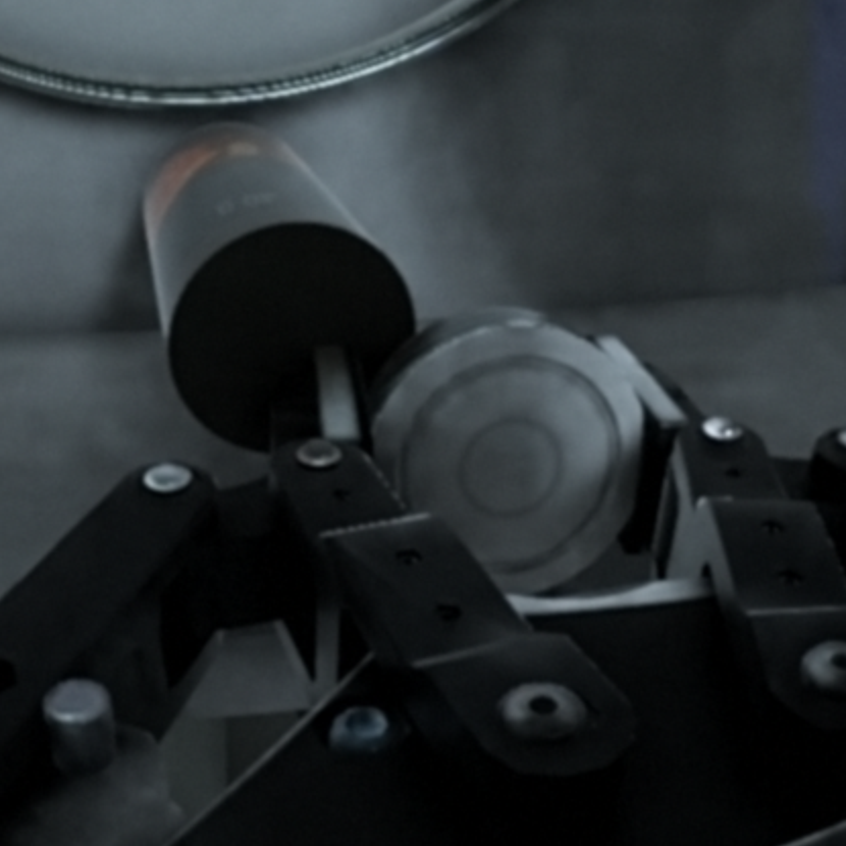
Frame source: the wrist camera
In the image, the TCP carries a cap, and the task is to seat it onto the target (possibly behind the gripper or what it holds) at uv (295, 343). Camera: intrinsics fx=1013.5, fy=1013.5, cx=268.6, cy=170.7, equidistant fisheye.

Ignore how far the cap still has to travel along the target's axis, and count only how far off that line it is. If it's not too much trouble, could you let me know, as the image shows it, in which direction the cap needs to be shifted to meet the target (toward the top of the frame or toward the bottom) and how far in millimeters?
Toward the top of the frame, 8.8 mm
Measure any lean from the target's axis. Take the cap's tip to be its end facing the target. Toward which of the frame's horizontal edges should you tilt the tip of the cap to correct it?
Toward the top edge
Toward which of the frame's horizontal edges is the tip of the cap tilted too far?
Toward the bottom edge
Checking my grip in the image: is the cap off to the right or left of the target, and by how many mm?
Right, 25.5 mm
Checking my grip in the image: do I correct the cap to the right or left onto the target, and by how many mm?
Left, 25.5 mm
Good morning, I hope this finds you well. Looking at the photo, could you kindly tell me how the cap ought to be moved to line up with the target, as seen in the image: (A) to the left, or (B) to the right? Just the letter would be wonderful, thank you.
A
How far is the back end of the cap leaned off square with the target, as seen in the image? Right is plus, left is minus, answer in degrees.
-8°
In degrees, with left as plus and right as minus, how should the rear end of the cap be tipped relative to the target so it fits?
-8°
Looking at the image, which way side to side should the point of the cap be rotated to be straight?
Left
